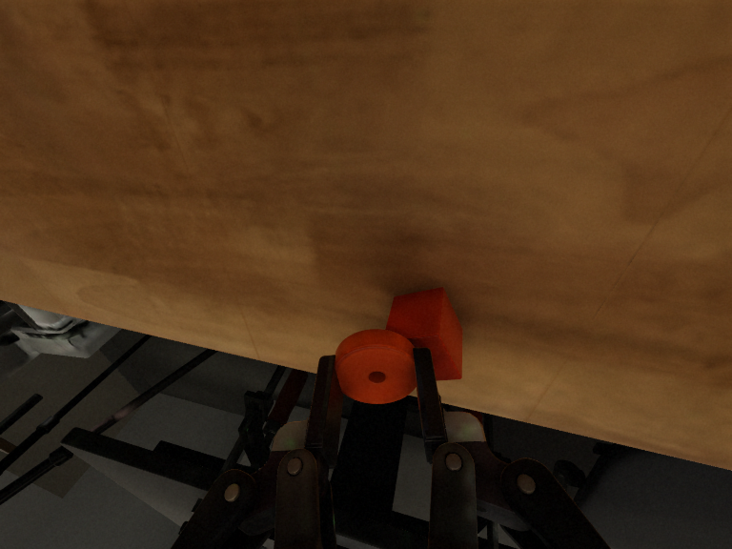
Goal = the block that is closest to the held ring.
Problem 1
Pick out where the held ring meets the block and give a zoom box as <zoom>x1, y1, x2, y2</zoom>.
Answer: <zoom>230, 180, 540, 490</zoom>
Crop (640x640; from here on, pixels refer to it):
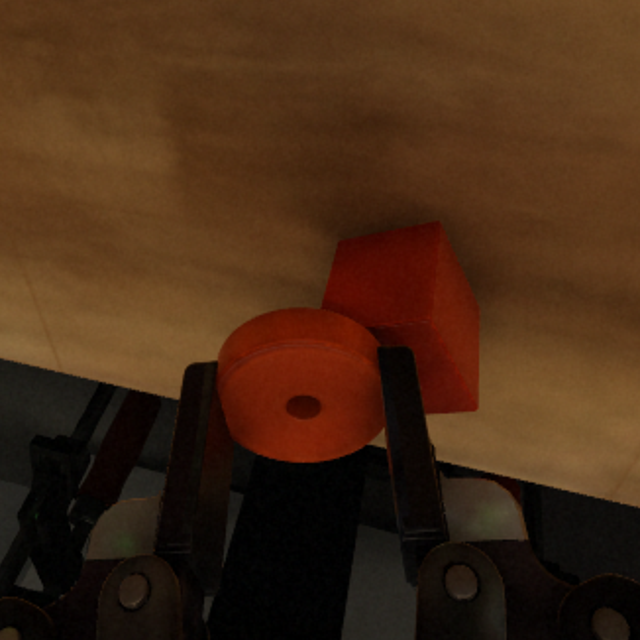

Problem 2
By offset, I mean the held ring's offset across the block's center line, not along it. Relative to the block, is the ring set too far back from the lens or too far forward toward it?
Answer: Too far forward toward the lens, 5.3 mm.

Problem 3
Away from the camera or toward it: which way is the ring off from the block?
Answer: toward

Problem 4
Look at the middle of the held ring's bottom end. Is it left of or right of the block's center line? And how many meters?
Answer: Left, 0.0204 m

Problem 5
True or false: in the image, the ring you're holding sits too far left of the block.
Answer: True

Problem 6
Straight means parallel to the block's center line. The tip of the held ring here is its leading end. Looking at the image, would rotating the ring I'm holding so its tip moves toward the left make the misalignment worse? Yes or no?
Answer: Yes

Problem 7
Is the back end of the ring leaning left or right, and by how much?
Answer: Right, 12°

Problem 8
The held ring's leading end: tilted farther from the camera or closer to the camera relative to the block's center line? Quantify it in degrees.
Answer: Farther, 8°

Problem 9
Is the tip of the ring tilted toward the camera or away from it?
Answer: away

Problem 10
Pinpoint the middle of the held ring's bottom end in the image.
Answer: (301, 370)

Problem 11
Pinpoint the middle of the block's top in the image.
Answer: (395, 375)

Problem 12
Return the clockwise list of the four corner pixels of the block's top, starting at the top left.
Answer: (310, 334), (430, 318), (480, 414), (367, 421)

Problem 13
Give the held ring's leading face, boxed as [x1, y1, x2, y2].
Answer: [216, 305, 387, 426]

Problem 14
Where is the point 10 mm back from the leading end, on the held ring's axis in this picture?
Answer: (301, 407)

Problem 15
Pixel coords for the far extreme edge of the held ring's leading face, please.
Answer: (295, 426)

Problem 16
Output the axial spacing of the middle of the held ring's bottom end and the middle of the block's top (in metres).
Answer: 0.0086 m

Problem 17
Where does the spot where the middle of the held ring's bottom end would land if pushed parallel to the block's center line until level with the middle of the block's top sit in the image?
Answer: (310, 338)

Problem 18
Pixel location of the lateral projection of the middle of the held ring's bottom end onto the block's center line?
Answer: (390, 407)
